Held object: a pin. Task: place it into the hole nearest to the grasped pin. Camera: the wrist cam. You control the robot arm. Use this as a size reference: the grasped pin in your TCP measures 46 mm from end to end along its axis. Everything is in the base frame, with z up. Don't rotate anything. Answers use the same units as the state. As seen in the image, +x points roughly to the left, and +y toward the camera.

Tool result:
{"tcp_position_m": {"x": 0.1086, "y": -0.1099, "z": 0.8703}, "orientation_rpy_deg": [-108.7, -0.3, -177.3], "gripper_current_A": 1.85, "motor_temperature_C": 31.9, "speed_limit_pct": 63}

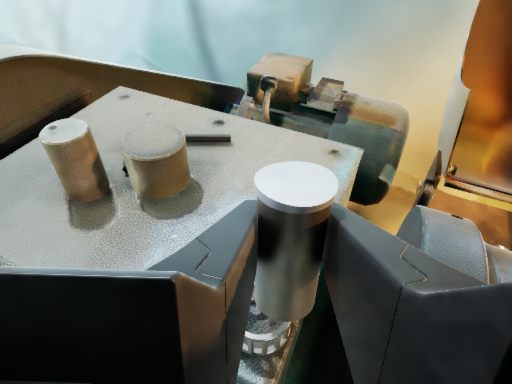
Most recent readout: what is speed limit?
63%
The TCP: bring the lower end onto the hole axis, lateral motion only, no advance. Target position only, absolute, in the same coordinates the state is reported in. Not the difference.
{"x": 0.1166, "y": -0.1141, "z": 0.8703}
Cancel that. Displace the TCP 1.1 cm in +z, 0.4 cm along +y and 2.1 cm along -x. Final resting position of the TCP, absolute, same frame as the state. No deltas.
{"x": 0.0876, "y": -0.1059, "z": 0.8813}
